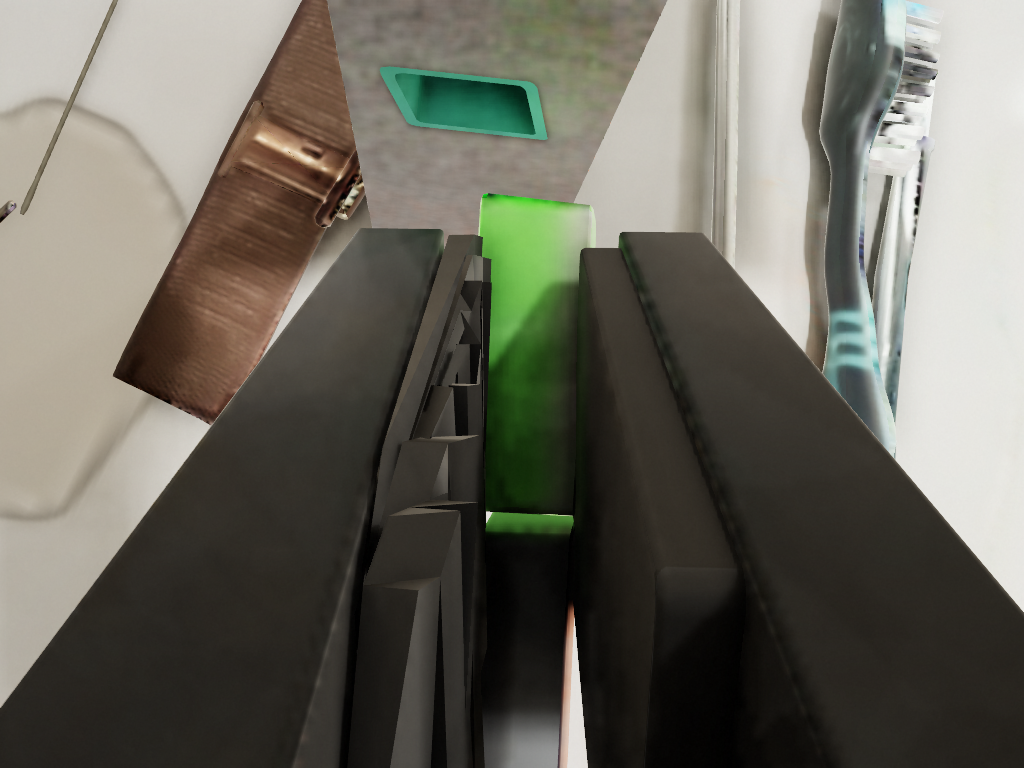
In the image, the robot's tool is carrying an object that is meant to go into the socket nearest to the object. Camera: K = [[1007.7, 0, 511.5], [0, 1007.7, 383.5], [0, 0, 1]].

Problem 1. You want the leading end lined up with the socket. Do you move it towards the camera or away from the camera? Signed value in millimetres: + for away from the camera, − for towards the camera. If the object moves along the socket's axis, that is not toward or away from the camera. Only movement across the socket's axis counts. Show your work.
Leading end at [541, 201], socket at [469, 105]
Gap along the axis ≈ 7.6 mm
Pushed straight in, it lands at [547, 114]
Its miss has a component of 2.0 px away from the camera
Scale that way ≈ 4.83 px/mm
Offset = 2.0 / 4.83 = 0.4 mm
=> -0.4
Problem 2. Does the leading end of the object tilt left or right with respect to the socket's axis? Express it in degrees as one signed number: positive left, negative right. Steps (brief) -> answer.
Leading end at [541, 201]
30 mm back along its center line: [524, 568]
If it were straight, that would be at [514, 570]
The difference has a component of 11.4 px right
At about 12.58 px/mm, that's 11.4 / 12.58 = 0.9 mm
Its tail end leans asin(0.9 / 30) = 2° that way, so its leading end points left
=> +2
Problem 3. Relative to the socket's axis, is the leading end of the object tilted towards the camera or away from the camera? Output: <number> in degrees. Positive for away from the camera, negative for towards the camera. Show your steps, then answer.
Leading end at [541, 201]
30 mm back along its center line: [524, 568]
If it were straight, that would be at [514, 570]
The difference has a component of 1.6 px away from the camera
At about 0.84 px/mm, that's 1.6 / 0.84 = 1.9 mm
Its tail end leans asin(1.9 / 30) = 4° that way, so its leading end points towards the camera
=> -4
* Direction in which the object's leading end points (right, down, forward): [0.05, -1.00, 0.07]
